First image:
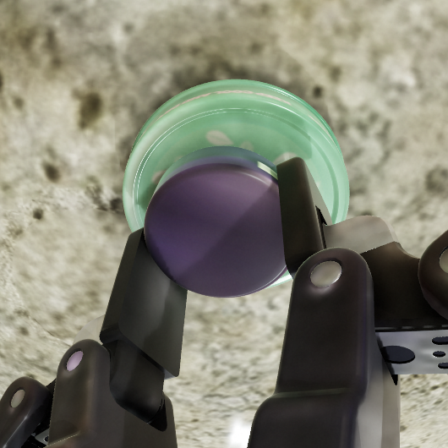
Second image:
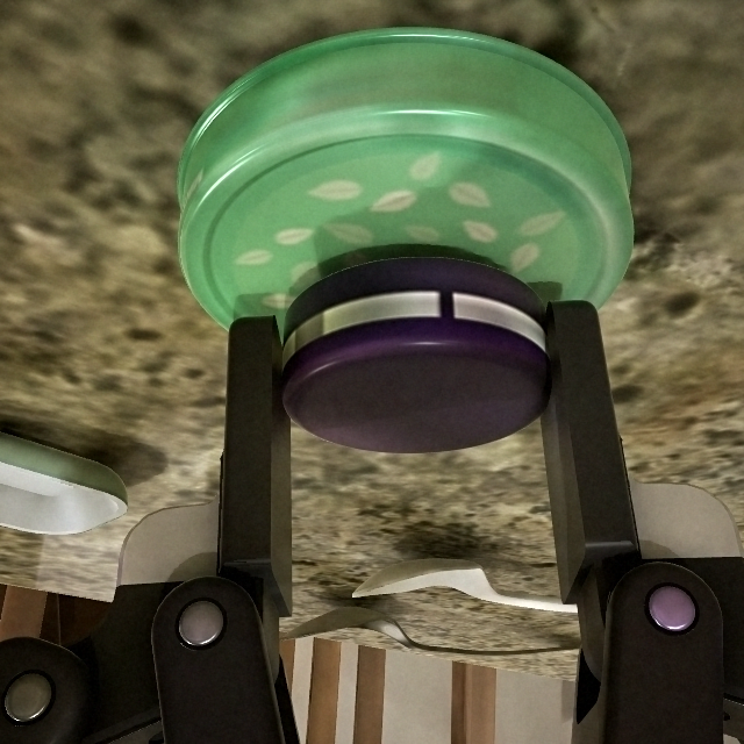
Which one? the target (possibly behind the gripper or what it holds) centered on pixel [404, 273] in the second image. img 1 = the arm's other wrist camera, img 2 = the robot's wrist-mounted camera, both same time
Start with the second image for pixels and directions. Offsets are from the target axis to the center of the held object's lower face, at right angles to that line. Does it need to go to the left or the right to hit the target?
left

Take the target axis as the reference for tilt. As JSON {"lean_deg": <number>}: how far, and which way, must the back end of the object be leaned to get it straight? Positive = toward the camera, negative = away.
{"lean_deg": 3}

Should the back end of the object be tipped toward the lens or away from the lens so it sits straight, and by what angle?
Toward the lens, 3°

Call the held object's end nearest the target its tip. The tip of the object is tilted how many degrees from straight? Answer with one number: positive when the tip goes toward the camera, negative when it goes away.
+3°

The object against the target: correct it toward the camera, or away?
toward the camera
